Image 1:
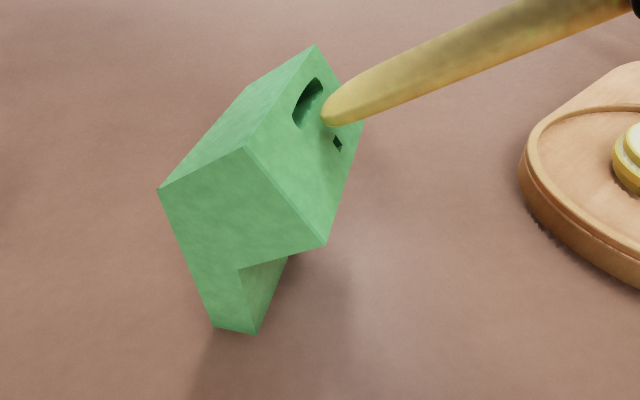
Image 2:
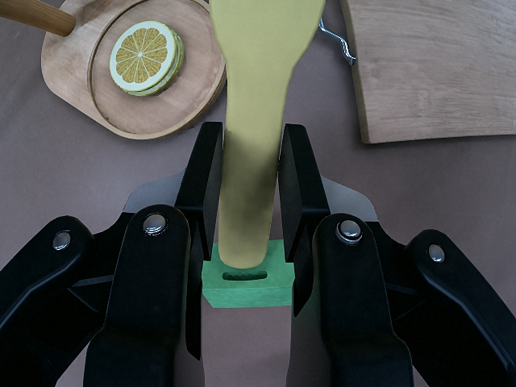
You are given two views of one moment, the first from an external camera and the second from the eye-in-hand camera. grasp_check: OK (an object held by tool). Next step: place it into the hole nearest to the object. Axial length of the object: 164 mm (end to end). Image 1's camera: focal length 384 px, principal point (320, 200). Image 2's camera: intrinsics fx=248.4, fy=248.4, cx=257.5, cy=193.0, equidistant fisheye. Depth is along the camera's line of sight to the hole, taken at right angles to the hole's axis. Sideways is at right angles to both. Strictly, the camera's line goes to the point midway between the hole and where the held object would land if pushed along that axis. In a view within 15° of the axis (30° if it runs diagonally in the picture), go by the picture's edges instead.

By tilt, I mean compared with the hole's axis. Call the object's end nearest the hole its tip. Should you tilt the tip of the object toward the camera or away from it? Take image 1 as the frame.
toward

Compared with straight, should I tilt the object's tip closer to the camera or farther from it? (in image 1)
Closer to the camera.

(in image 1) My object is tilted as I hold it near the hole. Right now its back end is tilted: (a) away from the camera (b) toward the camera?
b

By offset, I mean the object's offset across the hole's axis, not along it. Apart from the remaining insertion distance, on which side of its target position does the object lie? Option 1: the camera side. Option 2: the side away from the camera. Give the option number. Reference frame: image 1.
2

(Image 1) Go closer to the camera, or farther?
Closer.

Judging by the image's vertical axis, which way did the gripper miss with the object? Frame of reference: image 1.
Down

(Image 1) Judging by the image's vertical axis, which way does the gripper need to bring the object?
Up

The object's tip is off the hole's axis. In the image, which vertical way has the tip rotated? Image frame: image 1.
Up

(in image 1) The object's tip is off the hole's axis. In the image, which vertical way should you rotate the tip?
Down

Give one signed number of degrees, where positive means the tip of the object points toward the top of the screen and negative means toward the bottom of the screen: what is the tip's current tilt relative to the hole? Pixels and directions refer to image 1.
2
